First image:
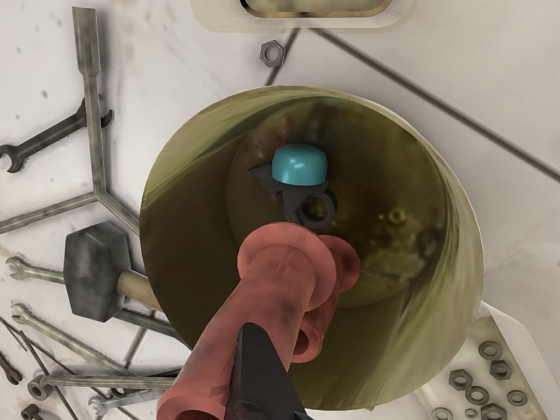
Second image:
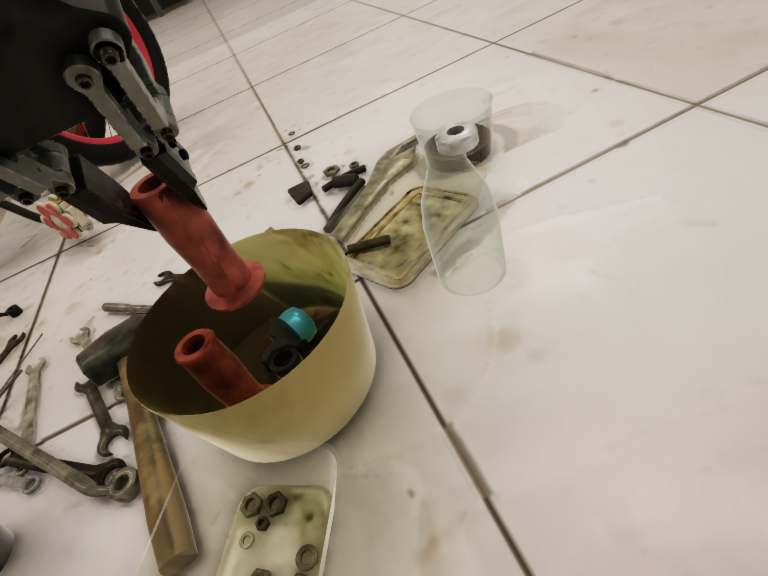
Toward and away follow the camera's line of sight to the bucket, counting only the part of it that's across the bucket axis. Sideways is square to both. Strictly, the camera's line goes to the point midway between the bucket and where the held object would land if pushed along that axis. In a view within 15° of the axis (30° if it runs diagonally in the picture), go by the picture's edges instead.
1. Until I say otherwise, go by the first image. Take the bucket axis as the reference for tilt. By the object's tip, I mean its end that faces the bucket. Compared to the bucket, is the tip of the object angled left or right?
Left.
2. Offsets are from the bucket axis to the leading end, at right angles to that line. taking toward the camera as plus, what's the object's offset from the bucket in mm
+7.8 mm
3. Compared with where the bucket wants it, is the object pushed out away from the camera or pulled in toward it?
Pulled in
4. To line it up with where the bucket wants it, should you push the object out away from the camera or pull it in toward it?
Push out
